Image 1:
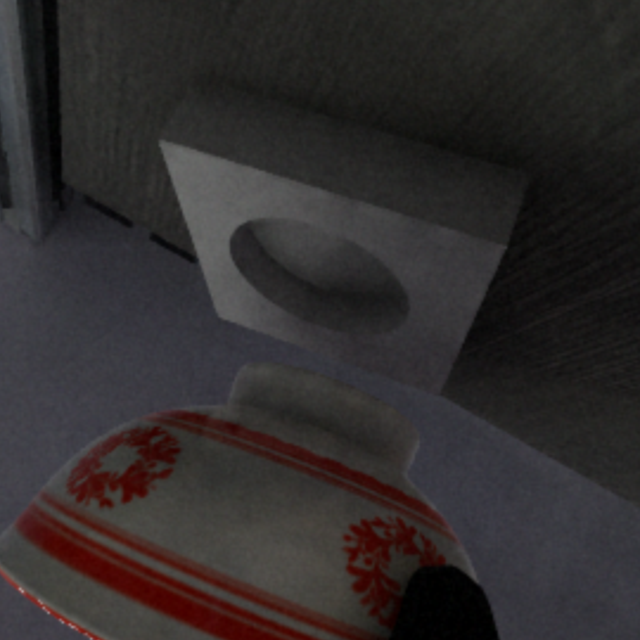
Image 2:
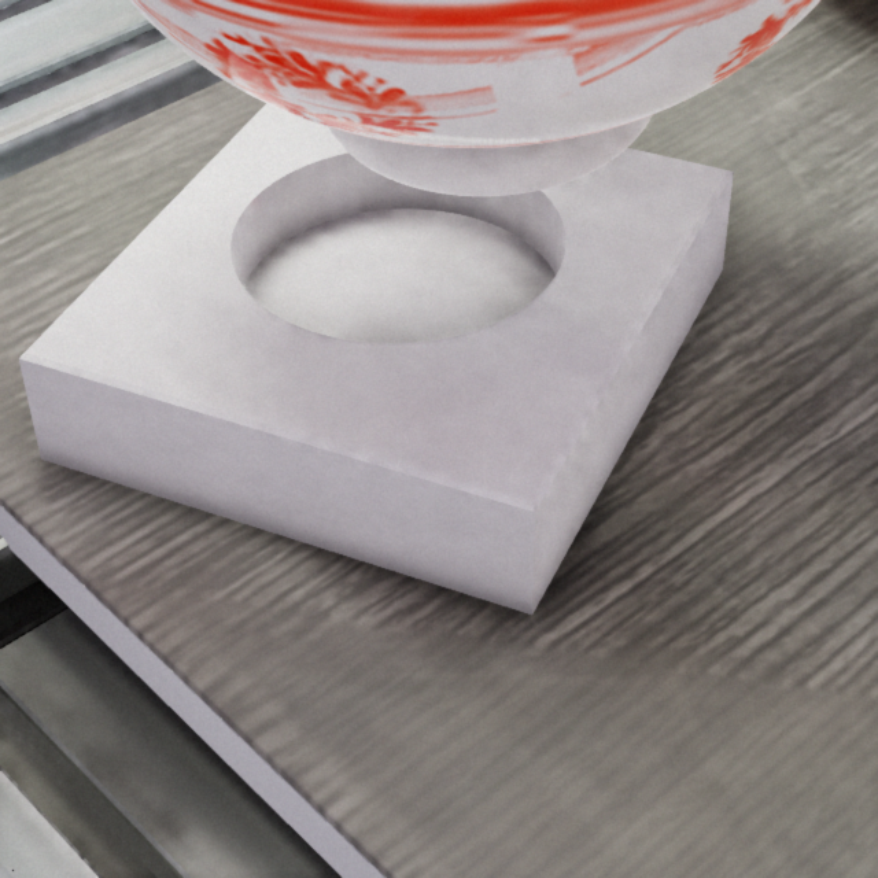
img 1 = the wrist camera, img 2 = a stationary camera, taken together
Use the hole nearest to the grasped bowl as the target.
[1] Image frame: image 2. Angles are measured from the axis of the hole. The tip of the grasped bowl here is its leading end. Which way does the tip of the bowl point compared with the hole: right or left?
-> Right
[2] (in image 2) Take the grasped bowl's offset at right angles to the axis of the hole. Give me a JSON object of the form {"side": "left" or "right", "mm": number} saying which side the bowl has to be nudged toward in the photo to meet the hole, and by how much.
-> {"side": "left", "mm": 14}
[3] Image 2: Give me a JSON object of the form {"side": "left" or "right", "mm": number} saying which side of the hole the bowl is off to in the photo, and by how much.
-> {"side": "right", "mm": 14}
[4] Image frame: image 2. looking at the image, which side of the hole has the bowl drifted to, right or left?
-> right
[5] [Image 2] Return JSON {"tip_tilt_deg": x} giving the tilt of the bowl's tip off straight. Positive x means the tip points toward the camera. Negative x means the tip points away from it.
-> {"tip_tilt_deg": -5}
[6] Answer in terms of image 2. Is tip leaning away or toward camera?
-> away
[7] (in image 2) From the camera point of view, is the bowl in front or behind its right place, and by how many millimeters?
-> In front, 8 mm
